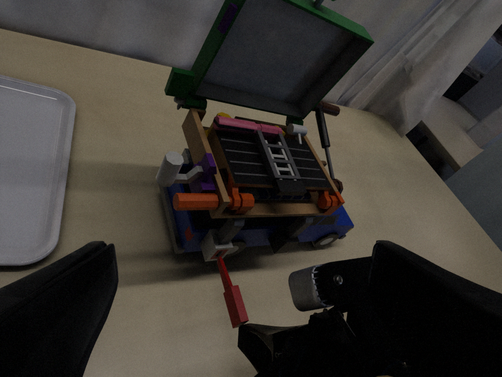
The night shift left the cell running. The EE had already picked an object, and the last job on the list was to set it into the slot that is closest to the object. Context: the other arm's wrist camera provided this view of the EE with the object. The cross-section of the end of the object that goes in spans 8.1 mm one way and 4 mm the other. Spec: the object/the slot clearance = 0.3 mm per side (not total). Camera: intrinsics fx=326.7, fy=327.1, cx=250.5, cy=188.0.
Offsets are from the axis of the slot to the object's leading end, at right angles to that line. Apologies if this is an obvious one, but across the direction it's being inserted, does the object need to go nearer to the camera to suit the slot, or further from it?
further
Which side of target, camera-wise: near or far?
Near.
